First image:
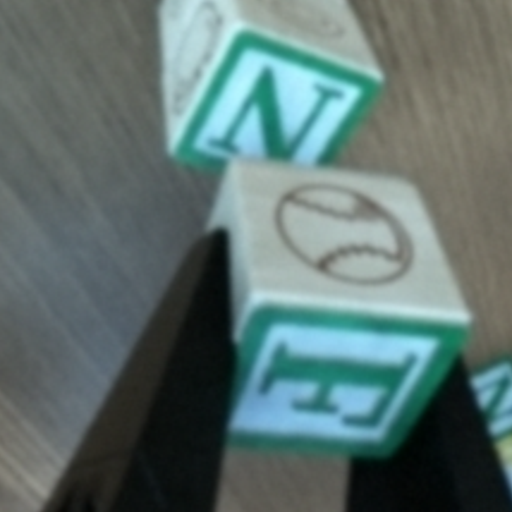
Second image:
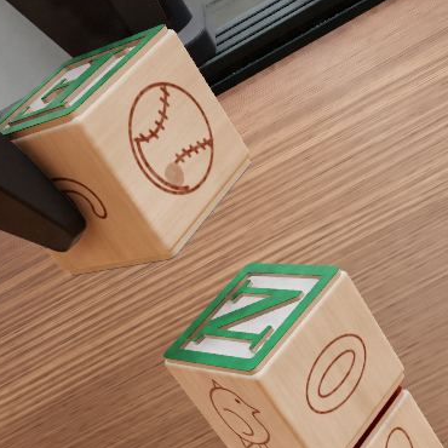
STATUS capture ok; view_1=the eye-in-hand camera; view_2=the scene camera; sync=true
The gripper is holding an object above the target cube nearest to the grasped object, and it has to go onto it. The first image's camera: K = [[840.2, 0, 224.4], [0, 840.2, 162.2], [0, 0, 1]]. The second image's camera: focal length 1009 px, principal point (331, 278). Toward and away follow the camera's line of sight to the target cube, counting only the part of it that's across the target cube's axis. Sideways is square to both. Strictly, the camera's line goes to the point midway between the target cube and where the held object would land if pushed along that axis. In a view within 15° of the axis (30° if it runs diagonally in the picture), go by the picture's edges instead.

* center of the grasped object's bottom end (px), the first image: (295, 235)
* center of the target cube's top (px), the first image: (275, 120)
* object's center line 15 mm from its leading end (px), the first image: (311, 306)
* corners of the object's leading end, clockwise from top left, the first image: (230, 152), (412, 178), (349, 305), (186, 288)
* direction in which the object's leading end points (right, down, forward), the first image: [-0.10, -0.62, 0.78]
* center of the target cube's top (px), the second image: (249, 312)
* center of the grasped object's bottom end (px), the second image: (161, 218)
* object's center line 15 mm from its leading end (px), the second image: (115, 153)
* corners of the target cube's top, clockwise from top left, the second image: (247, 262), (342, 265), (251, 372), (159, 357)
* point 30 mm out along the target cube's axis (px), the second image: (166, 190)
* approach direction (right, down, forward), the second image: [0.46, 0.75, 0.47]
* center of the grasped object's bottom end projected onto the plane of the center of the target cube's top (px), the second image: (229, 316)
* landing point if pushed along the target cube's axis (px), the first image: (272, 142)
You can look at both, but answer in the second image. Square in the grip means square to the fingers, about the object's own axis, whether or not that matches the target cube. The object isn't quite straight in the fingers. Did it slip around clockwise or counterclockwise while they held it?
It slipped around counterclockwise, 12 degrees.
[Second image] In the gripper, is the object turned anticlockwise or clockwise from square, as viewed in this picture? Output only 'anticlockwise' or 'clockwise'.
anticlockwise
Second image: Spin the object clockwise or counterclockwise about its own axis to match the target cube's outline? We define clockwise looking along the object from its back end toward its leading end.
clockwise
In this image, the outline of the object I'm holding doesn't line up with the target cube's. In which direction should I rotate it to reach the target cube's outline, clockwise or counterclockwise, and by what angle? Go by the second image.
Clockwise, 11°.
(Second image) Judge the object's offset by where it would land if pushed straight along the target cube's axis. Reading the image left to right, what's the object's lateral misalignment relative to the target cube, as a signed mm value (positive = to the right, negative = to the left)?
-3.6 mm
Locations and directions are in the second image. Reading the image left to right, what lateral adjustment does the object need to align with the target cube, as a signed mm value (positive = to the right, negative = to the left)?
+3.6 mm
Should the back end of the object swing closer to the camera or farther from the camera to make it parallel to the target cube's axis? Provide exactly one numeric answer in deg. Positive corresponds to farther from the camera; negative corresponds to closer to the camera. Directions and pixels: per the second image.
-1
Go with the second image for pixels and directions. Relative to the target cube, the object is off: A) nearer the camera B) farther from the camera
B
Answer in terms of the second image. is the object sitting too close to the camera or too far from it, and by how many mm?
too far from the camera, 3.3 mm
